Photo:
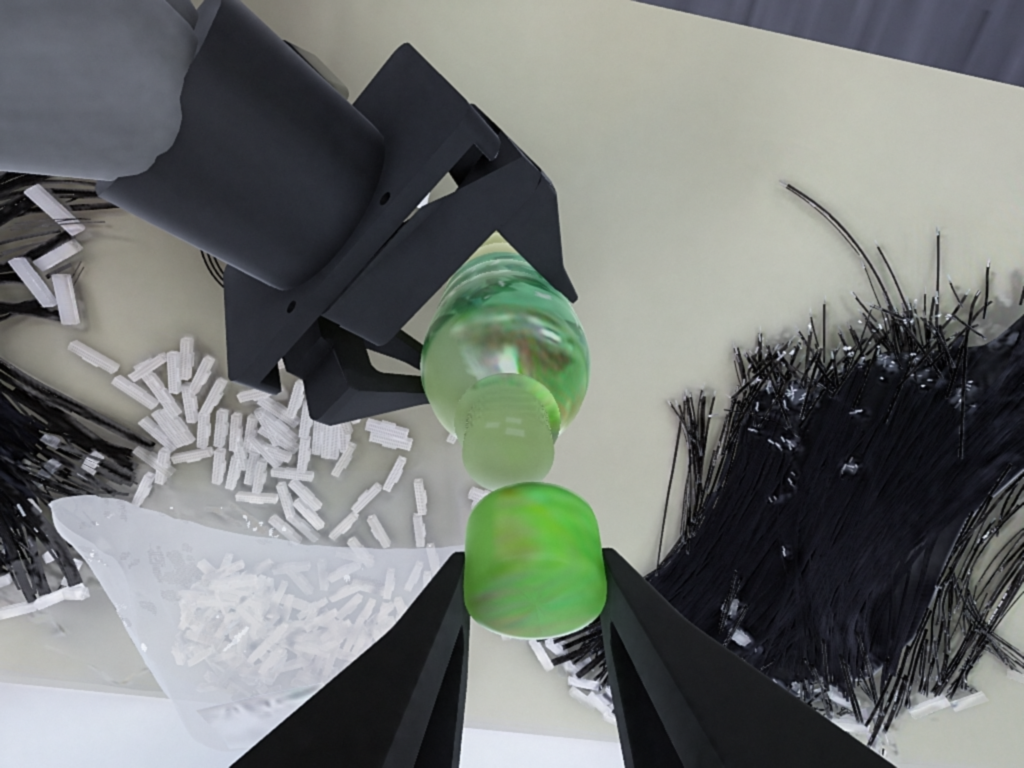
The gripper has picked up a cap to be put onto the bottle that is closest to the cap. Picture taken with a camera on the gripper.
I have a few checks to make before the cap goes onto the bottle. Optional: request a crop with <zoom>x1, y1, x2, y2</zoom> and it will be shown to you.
<zoom>350, 320, 700, 670</zoom>
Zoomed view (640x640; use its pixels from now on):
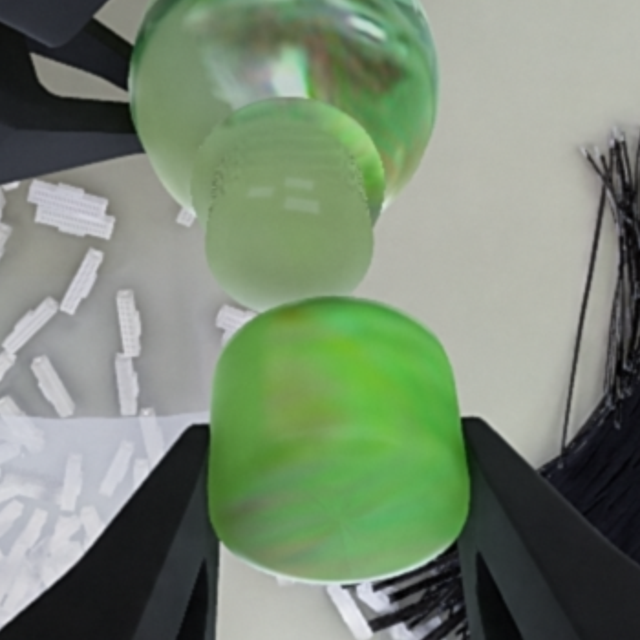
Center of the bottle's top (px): (289, 246)
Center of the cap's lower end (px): (332, 378)
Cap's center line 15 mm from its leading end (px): (337, 485)
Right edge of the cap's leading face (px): (451, 375)
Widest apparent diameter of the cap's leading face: 238 px
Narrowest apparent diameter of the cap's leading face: 156 px
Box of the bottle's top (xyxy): [204, 171, 373, 317]
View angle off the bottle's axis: 32°
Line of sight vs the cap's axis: 51°
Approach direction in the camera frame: [-0.01, -0.40, 0.92]
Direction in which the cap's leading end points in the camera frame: [-0.01, -0.57, 0.82]
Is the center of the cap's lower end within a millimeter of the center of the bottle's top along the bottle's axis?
No
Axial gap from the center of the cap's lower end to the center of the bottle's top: 20 mm
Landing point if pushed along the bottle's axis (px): (325, 288)
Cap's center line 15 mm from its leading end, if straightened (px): (338, 467)
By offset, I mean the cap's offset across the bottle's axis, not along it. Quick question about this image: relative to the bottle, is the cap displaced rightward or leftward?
It's displaced rightward.
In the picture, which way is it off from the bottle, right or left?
right
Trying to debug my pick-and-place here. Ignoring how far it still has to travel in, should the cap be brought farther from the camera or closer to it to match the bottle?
Closer
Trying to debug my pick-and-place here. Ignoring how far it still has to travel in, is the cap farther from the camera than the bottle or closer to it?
Farther
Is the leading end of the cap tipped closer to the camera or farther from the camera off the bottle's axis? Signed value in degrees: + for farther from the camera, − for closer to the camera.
-11
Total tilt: 11°
